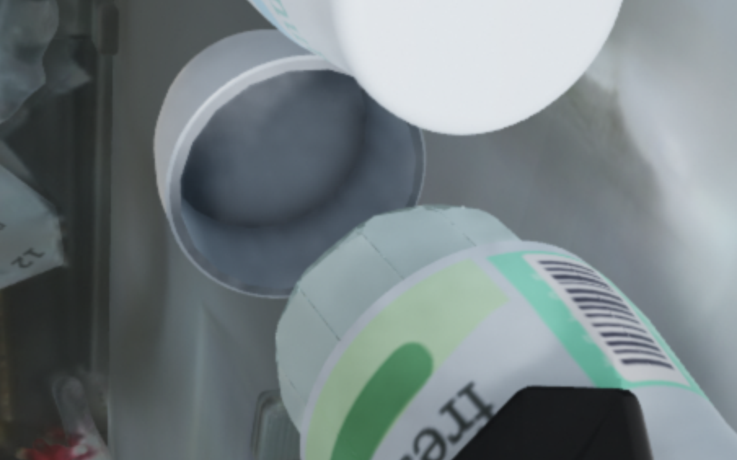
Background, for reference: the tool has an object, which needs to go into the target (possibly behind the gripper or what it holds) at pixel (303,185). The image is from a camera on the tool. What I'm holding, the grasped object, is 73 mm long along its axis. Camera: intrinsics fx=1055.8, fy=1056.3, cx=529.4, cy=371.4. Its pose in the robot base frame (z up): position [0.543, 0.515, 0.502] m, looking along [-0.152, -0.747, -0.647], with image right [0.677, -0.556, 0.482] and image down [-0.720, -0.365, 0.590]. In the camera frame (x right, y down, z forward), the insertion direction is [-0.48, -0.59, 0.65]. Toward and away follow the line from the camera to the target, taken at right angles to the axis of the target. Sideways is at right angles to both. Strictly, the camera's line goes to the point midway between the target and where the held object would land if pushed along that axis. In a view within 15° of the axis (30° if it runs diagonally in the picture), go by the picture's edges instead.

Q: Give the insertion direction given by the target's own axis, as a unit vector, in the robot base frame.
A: [0.00, 0.00, -1.00]
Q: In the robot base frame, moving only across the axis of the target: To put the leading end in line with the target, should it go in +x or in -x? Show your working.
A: Move right ≈ -0.1 mm, along [0.96, -0.29, 0.00]
Move away from the camera ≈ 2.4 mm, along [-0.29, -0.96, 0.00]
x: -0.1 × 0.96 + 2.4 × -0.29 = -0.8 mm
Final answer: -x
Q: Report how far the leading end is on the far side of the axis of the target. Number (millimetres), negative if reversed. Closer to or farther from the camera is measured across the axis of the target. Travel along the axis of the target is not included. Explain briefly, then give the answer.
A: Leading end at (406, 327), target at (303, 185)
Gap along the axis ≈ 52.5 mm
Pushed straight in, it lands at (297, 176)
Its miss has a component of 10.6 px toward the camera
Scale that way ≈ 4.34 px/mm
Offset = 10.6 / 4.34 = 2.4 mm
Final answer: -2.4
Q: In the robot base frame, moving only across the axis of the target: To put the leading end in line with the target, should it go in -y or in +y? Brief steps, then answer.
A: Move right ≈ -0.1 mm, along [0.96, -0.29, 0.00]
Move away from the camera ≈ 2.4 mm, along [-0.29, -0.96, 0.00]
y: -0.1 × -0.29 + 2.4 × -0.96 = -2.3 mm
Final answer: -y
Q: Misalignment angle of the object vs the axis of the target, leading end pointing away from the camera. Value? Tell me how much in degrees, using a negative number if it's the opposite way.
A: 1
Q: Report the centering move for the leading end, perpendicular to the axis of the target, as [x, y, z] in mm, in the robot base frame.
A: [-0.8, -2.3, 0.0]
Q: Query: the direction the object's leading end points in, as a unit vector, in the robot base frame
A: [-0.06, 0.00, -1.00]
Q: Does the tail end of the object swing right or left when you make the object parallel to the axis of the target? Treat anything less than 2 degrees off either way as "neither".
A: left
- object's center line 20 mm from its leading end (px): (465, 395)
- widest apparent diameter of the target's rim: 242 px
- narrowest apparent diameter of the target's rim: 205 px
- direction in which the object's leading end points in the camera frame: [-0.53, -0.55, 0.65]
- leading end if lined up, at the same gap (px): (412, 336)
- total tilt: 4 degrees
